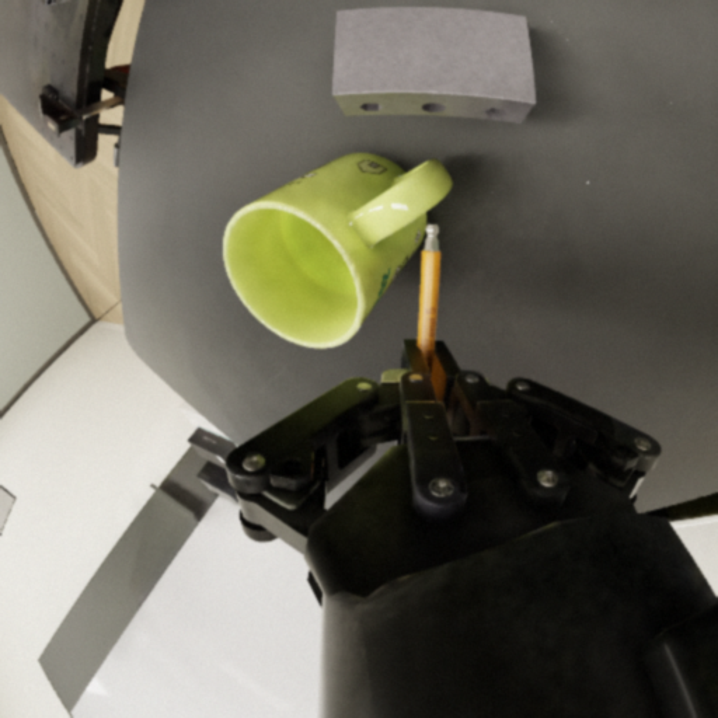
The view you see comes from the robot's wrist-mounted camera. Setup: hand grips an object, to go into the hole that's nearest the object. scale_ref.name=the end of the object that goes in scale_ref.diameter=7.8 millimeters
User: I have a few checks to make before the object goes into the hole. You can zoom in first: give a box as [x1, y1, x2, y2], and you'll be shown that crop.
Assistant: [300, 50, 530, 280]
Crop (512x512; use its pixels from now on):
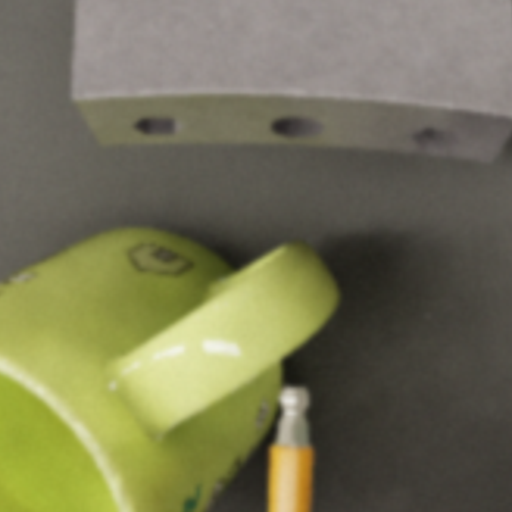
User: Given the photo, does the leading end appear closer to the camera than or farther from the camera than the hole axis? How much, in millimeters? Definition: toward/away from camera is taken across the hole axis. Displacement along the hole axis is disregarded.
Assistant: Farther, 2 mm
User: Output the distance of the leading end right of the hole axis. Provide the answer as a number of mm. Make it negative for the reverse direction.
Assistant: 0
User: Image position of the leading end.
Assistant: (294, 386)
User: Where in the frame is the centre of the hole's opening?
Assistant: (297, 127)
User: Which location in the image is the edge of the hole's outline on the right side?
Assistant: (324, 128)
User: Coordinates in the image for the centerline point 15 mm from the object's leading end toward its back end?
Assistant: (291, 467)
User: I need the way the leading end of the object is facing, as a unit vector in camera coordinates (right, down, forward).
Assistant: [0.00, -0.93, -0.37]
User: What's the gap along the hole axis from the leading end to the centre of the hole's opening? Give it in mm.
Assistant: 51 mm
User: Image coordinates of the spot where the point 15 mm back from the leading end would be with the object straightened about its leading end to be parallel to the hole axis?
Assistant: (291, 467)
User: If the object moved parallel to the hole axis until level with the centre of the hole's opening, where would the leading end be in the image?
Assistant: (297, 130)
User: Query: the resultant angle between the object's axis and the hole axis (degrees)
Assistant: 5.8°
